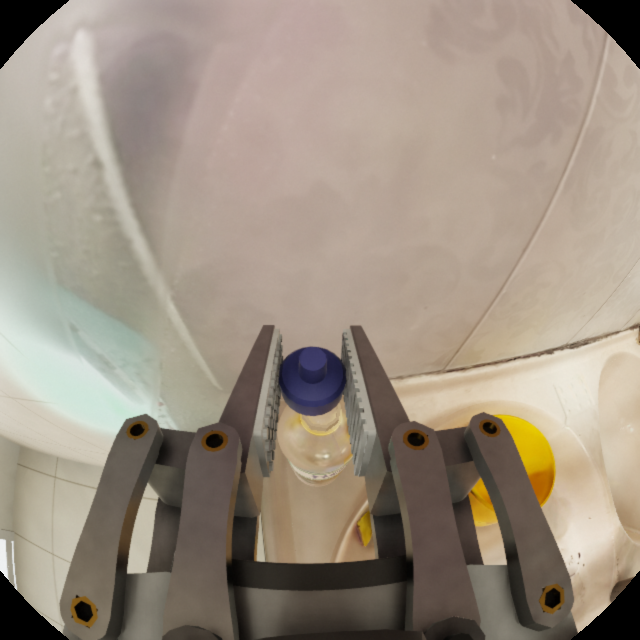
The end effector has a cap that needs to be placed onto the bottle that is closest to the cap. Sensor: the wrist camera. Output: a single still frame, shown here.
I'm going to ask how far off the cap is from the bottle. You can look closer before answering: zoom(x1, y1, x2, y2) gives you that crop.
zoom(260, 350, 380, 470)
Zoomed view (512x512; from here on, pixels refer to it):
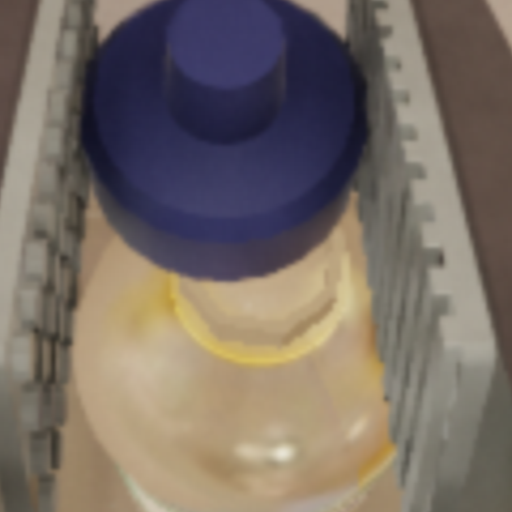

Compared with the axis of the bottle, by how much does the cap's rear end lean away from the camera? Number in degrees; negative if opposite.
0.2
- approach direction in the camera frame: [-0.02, 0.61, 0.79]
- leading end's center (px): [223, 155]
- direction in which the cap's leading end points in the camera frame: [-0.03, 0.62, 0.79]
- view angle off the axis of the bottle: 19.6°
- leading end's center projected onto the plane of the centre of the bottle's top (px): [224, 263]

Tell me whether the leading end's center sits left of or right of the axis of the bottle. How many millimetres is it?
left, 4 mm

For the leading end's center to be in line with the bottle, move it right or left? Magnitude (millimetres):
right, 4 mm
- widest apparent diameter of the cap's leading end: 269 px
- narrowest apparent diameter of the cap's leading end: 242 px
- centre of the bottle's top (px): [262, 254]
